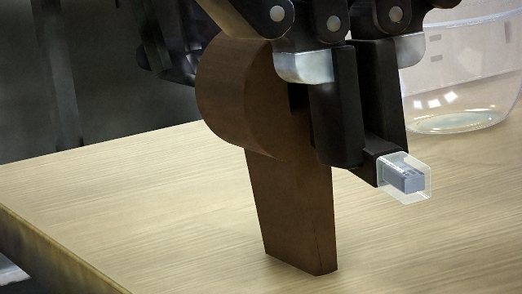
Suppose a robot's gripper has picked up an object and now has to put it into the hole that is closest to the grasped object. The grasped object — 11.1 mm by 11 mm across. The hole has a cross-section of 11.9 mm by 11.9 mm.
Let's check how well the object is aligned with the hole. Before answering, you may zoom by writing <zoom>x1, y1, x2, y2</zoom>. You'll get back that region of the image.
<zoom>220, 30, 380, 190</zoom>
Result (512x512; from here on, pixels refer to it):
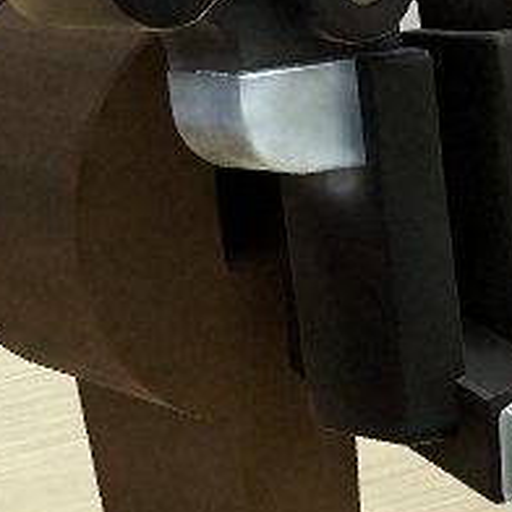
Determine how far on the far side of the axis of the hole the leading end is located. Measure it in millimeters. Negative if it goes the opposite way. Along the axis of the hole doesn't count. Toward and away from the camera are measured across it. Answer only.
6.8
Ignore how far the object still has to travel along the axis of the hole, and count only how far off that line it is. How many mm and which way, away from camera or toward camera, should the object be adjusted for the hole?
6.8 mm toward the camera.
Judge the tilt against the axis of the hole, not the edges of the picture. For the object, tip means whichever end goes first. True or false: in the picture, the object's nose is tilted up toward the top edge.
True
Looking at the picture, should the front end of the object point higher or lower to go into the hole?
lower
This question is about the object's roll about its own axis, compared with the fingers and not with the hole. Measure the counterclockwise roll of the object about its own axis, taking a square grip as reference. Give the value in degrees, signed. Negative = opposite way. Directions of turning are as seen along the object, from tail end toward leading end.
2
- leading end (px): [329, 309]
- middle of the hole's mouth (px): [269, 207]
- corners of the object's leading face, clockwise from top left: [278, 270], [372, 247], [378, 347], [285, 370]
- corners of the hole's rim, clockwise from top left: [212, 162], [312, 140], [326, 251], [226, 275]
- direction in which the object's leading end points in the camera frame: [-0.42, -0.30, 0.86]
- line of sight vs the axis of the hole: 29°
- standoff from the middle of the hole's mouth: 5.2 mm
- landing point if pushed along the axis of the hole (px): [305, 302]
